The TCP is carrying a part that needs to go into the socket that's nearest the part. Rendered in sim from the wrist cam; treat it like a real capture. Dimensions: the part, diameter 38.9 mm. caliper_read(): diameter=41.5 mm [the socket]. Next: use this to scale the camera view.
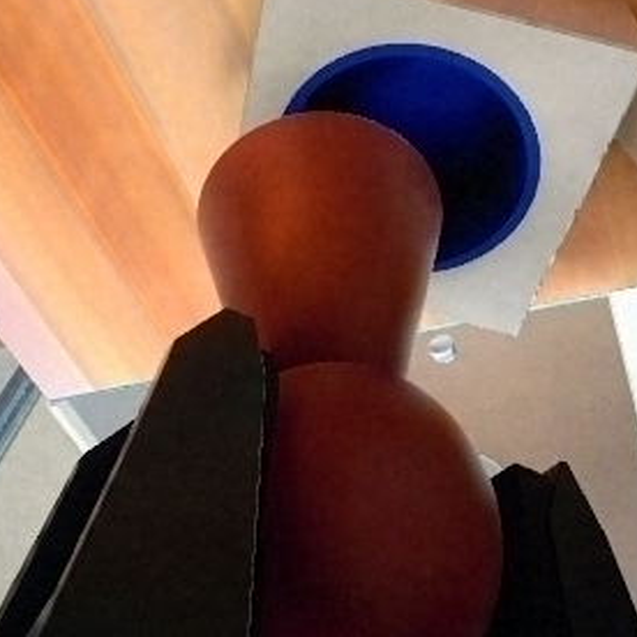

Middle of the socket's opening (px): [403, 169]
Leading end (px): [319, 218]
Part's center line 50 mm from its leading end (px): [335, 483]
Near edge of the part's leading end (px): [337, 109]
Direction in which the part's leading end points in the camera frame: [-0.03, -0.53, 0.85]
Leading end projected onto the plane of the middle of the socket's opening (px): [331, 173]
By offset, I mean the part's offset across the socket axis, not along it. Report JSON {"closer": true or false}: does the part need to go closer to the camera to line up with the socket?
{"closer": true}
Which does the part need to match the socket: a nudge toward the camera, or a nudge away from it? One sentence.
It needs a nudge toward the camera.
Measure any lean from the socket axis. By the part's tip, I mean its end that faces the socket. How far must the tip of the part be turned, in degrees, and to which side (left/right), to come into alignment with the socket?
11 degrees, right
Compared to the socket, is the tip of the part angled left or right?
Left.
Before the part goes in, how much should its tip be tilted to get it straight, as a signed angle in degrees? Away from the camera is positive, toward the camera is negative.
-2°
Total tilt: 11 deg
